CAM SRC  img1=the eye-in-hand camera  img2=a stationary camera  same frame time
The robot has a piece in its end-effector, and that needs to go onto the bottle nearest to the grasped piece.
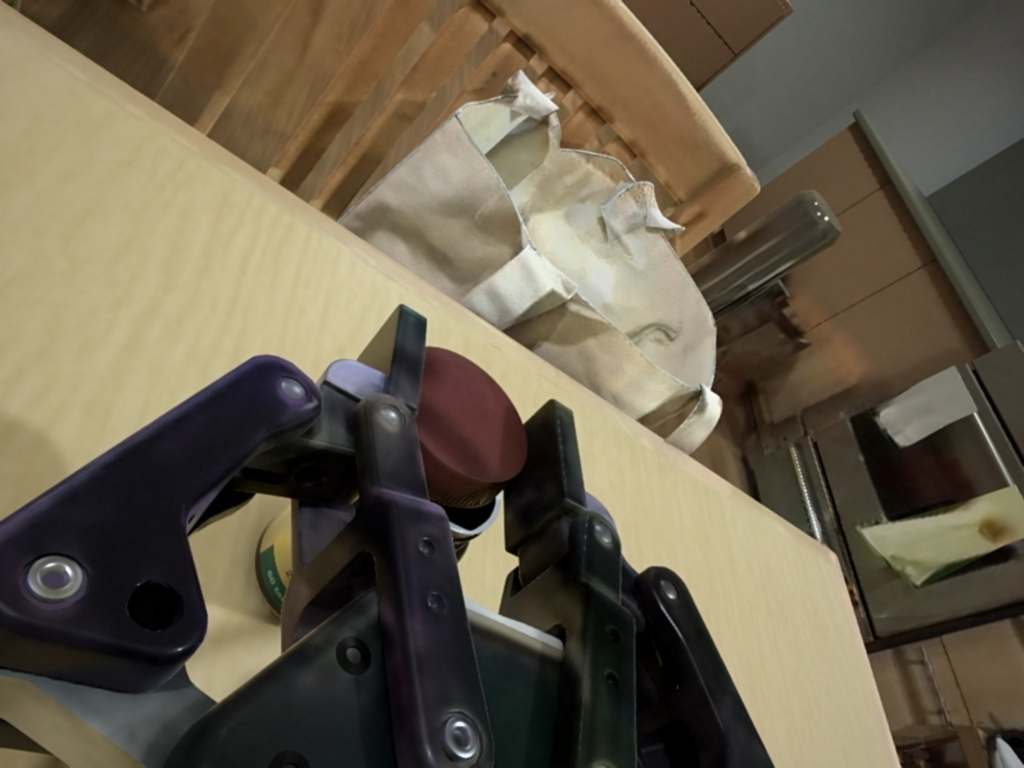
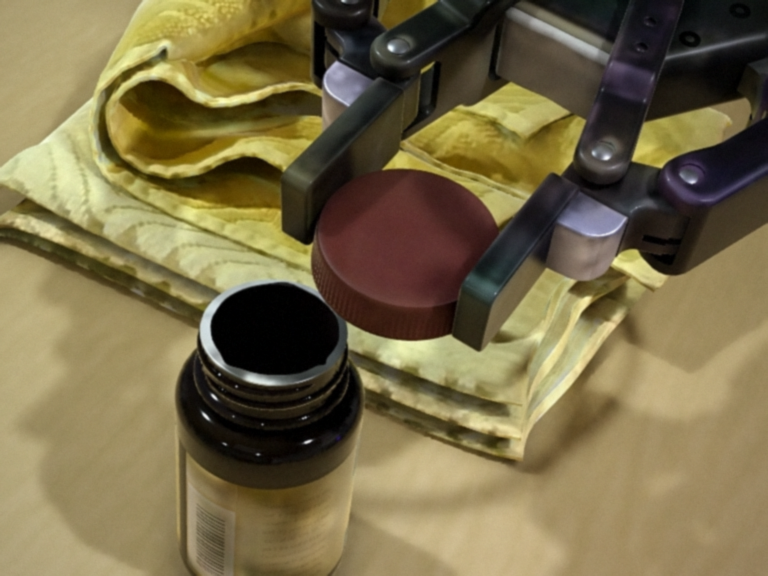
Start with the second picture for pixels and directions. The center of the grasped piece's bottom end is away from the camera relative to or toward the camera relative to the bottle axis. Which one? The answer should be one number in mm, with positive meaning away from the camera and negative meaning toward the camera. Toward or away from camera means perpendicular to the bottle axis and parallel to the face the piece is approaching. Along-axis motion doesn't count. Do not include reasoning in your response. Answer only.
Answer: -1.4

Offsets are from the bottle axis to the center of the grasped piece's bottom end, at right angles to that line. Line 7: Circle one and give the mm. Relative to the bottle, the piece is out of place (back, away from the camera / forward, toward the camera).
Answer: Forward, toward the camera, 1.4 mm

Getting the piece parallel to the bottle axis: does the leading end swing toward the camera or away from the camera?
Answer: Toward

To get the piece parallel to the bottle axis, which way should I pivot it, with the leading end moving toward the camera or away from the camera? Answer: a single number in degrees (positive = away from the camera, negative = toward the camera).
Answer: -8

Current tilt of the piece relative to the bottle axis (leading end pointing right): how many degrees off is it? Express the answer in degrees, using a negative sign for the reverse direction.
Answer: 0
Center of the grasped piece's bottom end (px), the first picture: (439, 434)
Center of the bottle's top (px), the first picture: (458, 477)
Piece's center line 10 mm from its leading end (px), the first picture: (463, 412)
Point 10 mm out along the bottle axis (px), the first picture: (480, 464)
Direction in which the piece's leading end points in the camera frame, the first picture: [-0.63, 0.58, 0.51]
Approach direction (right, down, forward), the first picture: [-0.68, 0.47, 0.57]
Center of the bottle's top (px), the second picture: (274, 329)
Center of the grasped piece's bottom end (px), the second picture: (404, 266)
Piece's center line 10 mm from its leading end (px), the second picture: (409, 236)
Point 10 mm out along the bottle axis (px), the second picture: (276, 298)
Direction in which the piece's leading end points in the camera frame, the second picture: [-0.09, 0.62, 0.78]
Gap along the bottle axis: 25.6 mm
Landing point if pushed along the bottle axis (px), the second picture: (392, 345)
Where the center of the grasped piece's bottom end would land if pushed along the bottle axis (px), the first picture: (381, 474)
